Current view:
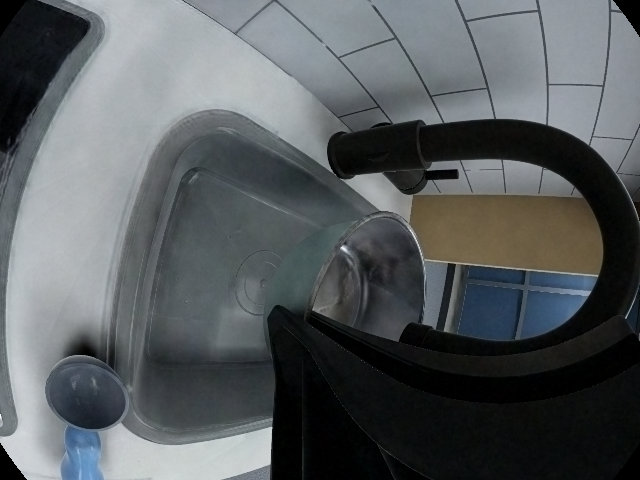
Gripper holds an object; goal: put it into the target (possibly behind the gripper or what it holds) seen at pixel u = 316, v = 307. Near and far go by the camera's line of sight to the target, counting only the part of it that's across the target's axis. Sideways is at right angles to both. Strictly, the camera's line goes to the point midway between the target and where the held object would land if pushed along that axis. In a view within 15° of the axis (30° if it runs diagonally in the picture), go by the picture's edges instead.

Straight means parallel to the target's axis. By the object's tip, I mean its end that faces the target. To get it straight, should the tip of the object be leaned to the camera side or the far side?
Lean it 3.5° to the camera side.
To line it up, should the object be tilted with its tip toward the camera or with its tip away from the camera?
Tilt it 3.5° with its tip toward the camera.
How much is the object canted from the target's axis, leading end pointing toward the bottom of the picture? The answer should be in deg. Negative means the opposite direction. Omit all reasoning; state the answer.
0.1
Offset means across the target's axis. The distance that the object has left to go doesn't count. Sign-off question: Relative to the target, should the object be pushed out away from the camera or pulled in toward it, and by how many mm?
Out away from the camera, 2 mm
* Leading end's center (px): [321, 306]
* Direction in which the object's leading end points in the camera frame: [-0.70, -0.04, 0.71]
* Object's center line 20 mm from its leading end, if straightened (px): [345, 313]
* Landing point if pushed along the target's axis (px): [315, 304]
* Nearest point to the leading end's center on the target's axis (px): [322, 309]
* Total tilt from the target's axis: 3.5 deg
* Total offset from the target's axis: 3 mm
